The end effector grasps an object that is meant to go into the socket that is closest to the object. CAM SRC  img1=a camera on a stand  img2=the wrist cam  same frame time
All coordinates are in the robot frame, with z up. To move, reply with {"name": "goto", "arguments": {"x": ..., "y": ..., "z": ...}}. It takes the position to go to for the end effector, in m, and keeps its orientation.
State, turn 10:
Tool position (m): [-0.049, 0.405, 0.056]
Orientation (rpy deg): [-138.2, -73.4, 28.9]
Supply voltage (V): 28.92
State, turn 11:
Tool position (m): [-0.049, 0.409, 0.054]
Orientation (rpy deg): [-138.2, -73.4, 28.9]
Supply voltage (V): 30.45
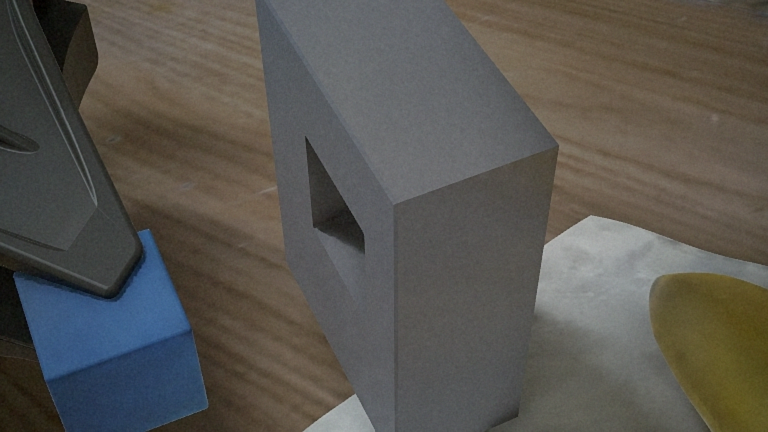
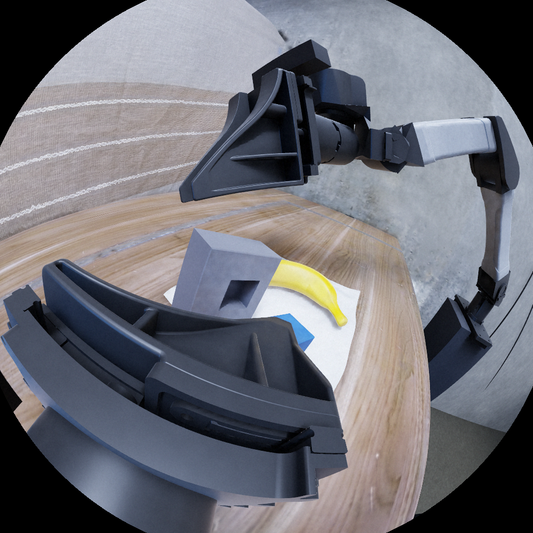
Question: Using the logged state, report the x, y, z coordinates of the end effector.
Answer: [-0.049, 0.409, 0.054]
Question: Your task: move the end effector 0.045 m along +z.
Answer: {"name": "goto", "arguments": {"x": -0.049, "y": 0.409, "z": 0.099}}
